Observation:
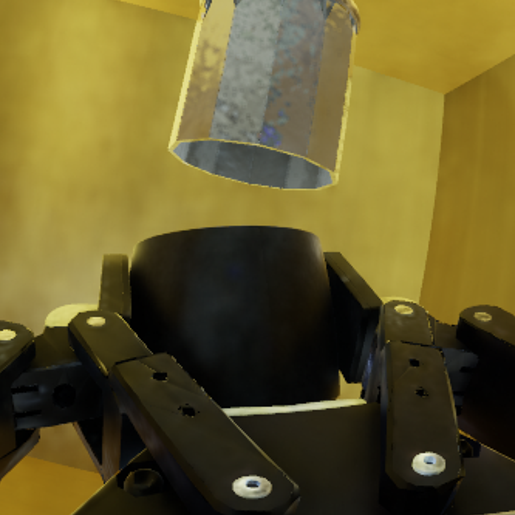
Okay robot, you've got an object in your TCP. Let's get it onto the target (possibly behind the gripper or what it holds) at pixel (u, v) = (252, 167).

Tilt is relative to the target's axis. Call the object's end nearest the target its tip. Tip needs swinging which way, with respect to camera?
Toward the camera.

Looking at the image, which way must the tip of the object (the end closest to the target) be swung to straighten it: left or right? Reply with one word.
right

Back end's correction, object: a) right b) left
b

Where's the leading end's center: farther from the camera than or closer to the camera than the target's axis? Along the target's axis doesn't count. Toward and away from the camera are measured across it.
Closer

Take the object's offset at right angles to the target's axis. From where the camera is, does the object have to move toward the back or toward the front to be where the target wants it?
back
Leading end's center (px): (226, 245)
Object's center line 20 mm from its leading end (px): (229, 318)
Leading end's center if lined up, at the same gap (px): (235, 248)
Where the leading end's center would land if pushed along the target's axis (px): (244, 161)
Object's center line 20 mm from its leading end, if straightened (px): (210, 316)
